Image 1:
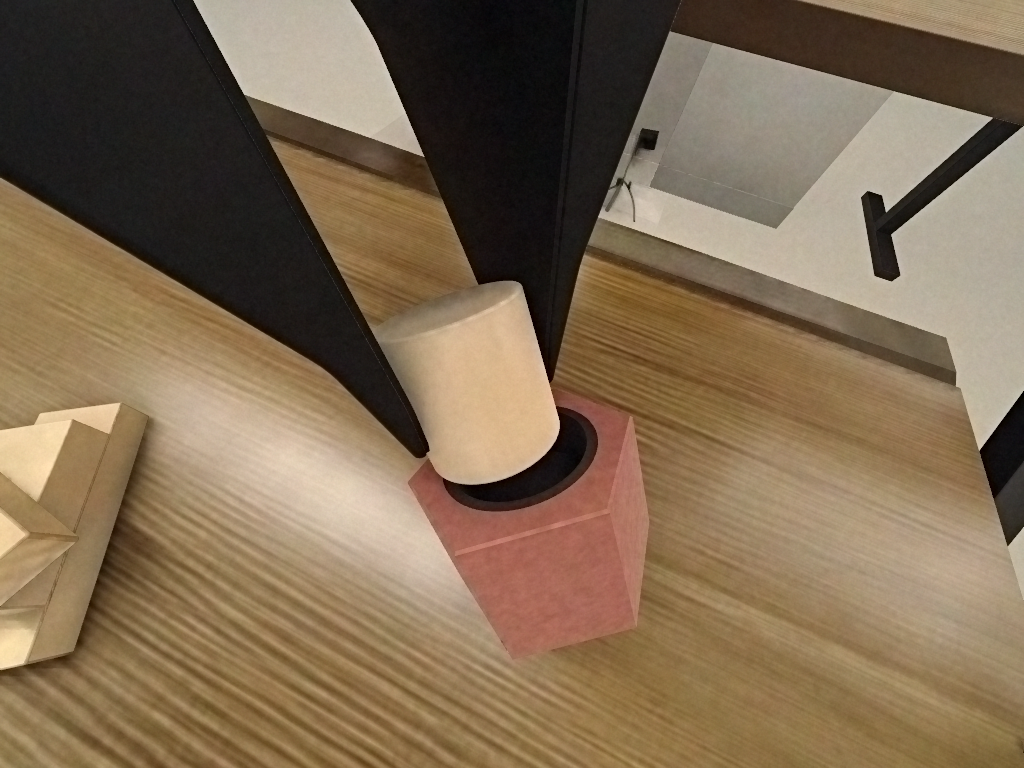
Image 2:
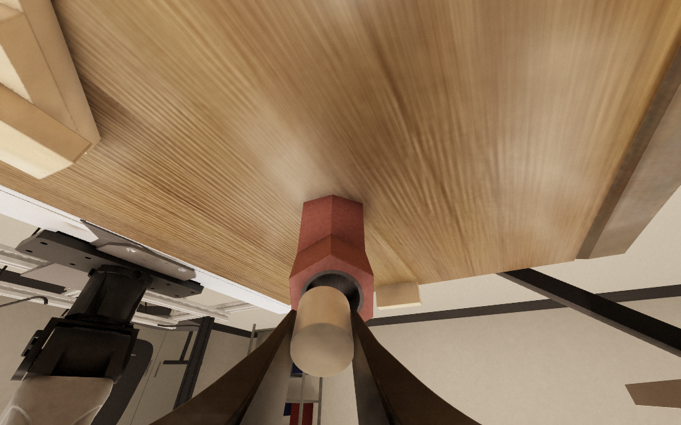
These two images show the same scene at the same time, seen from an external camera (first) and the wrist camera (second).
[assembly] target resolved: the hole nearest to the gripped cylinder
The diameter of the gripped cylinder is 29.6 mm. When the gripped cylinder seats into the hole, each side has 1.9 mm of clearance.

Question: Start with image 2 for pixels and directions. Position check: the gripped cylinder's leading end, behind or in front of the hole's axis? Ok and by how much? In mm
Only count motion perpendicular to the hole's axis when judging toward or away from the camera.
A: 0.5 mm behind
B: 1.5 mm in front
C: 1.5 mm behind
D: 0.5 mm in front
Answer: C
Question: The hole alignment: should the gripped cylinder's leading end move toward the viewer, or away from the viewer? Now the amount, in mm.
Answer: Toward, 1.5 mm
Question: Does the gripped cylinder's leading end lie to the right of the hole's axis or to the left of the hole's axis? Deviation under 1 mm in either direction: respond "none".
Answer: Left
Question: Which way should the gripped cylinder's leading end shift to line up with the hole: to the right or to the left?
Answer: Right
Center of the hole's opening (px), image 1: (517, 448)
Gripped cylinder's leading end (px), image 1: (495, 437)
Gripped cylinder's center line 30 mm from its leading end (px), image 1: (444, 309)
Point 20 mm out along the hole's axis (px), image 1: (491, 376)
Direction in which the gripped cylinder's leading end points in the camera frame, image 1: [0.29, 0.85, 0.44]
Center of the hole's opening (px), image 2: (332, 299)
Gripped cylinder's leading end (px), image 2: (324, 308)
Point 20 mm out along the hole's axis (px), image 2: (332, 321)
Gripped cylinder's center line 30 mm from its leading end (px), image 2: (322, 350)
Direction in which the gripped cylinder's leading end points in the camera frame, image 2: [-0.03, -0.25, 0.97]
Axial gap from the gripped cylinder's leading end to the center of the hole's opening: 7.2 mm
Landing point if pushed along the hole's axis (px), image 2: (324, 301)
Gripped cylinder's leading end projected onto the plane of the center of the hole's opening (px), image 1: (504, 461)
